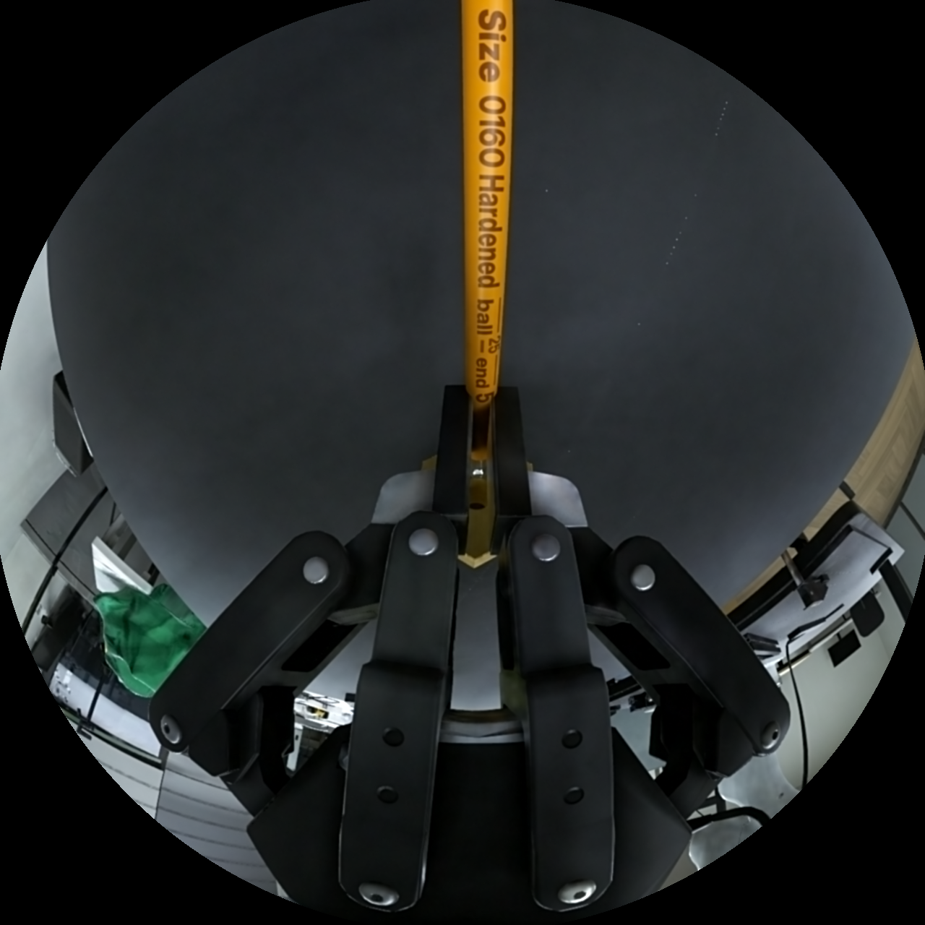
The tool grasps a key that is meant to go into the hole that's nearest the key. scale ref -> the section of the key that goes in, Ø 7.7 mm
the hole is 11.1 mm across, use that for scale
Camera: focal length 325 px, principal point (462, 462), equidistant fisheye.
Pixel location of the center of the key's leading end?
(477, 472)
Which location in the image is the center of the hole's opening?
(476, 493)
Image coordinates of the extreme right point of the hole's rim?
(493, 494)
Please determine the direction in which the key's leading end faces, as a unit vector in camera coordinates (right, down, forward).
[0.01, 0.60, 0.80]
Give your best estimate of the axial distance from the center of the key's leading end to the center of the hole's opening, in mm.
3
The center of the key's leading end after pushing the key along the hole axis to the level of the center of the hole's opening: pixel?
(477, 475)
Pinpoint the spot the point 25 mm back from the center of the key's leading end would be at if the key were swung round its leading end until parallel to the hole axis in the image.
(479, 438)
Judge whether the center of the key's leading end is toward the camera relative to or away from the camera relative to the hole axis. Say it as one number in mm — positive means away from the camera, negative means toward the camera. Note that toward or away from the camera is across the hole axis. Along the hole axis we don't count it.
6
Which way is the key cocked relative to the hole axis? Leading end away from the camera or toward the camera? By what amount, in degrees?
14° toward
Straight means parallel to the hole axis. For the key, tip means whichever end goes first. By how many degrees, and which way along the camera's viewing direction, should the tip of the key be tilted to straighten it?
14° away from the camera
